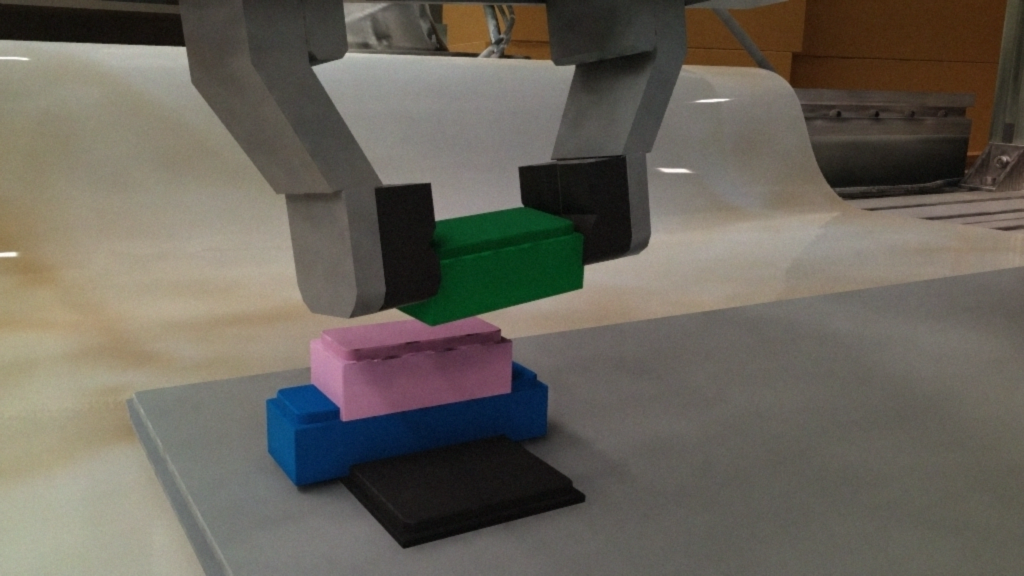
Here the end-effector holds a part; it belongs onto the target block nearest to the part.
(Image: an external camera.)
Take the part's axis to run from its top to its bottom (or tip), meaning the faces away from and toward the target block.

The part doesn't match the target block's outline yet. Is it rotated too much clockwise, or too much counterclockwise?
It's rotated too much counterclockwise.
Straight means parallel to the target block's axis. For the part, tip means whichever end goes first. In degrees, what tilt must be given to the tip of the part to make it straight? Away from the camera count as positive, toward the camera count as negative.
-6°
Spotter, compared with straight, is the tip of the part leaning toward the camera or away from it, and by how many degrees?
Away from the camera, 6°
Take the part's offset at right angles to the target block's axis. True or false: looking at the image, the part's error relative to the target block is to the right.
True
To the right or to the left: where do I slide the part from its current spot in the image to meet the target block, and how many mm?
To the left, 11.8 mm
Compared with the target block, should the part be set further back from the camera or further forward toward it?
Further back
